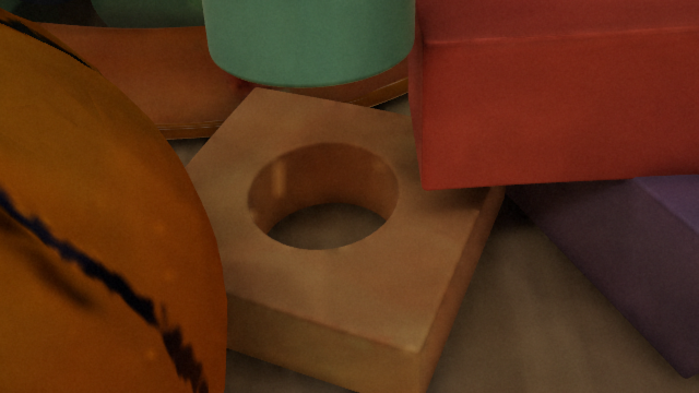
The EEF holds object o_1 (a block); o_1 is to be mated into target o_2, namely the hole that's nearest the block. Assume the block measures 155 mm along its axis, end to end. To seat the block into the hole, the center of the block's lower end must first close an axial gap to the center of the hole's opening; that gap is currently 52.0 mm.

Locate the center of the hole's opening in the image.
(324, 192)
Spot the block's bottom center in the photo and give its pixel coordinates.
(312, 44)
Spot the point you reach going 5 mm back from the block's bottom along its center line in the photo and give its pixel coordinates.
(310, 18)
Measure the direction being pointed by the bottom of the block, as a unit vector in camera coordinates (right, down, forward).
[0.03, 0.82, 0.56]
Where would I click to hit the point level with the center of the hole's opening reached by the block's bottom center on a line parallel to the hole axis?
(331, 246)
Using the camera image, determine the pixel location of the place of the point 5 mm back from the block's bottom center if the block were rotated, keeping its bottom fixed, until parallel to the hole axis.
(309, 20)
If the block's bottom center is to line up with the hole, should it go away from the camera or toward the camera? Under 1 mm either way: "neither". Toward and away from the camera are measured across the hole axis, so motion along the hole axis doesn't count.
Away
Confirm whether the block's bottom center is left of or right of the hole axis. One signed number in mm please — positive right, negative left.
0.5
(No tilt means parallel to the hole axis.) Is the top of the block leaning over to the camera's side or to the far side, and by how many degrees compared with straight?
To the far side, 6.9 degrees.
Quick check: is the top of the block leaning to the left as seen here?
No.
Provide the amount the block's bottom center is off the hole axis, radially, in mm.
18.9 mm
